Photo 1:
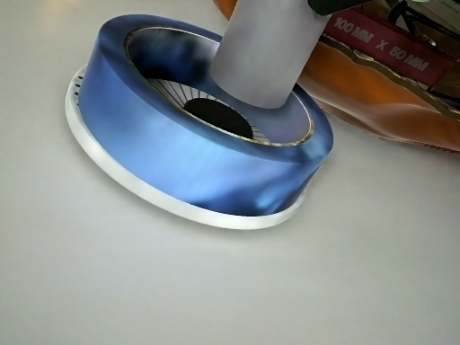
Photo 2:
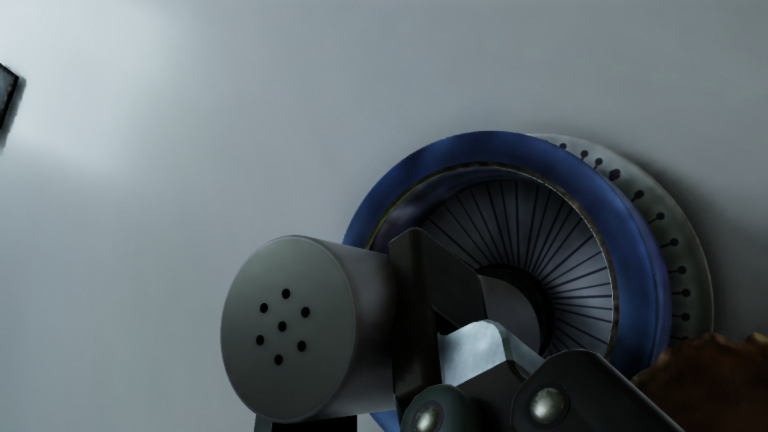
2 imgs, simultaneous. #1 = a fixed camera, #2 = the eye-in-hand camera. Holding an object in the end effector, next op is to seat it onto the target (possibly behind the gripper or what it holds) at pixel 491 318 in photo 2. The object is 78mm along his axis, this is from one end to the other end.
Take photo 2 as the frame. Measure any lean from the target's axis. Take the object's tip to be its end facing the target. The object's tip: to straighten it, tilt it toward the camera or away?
Away, by 3°.
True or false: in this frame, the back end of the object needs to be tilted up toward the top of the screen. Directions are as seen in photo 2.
False
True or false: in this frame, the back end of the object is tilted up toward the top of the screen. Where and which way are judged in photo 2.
True
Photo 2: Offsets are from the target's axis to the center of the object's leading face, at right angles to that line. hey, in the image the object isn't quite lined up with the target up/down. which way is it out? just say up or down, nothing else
down
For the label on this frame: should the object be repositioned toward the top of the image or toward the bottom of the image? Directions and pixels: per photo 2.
Top
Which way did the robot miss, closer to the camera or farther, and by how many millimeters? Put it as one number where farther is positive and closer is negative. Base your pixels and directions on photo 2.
-3.8 mm
